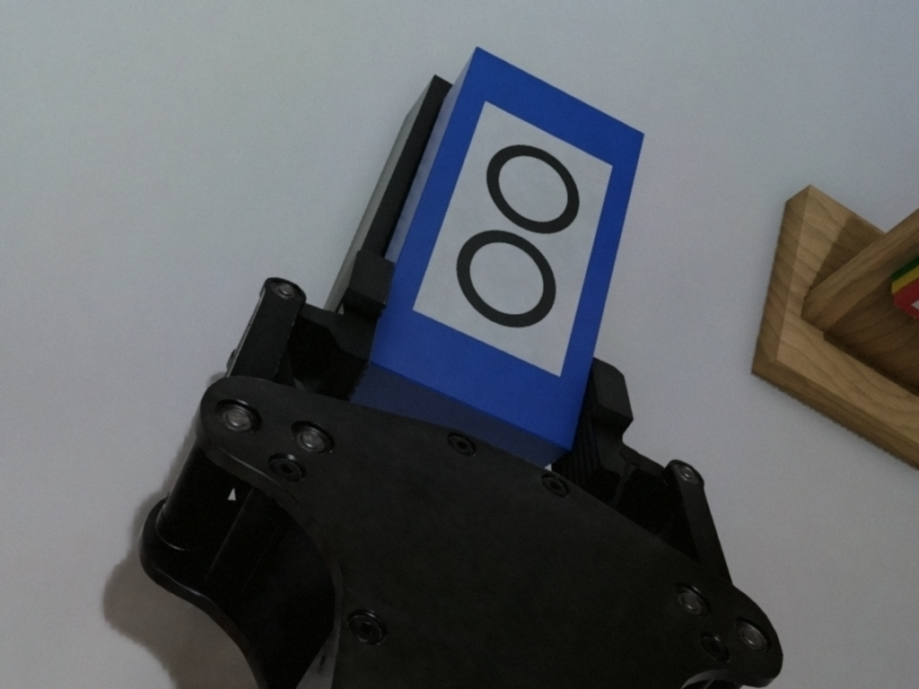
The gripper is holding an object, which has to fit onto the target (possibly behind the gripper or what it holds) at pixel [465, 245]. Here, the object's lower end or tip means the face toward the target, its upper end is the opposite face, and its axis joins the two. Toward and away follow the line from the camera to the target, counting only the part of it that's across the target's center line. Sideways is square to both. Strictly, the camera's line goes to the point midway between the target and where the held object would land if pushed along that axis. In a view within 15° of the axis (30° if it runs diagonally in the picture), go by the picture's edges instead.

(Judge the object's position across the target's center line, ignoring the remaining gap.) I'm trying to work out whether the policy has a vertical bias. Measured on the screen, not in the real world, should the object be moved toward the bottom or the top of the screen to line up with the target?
Top

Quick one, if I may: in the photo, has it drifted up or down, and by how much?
Down, 7.7 mm

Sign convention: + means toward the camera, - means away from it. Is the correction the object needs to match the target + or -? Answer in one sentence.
The correction is -.

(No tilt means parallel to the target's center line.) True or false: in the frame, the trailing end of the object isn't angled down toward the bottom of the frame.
True
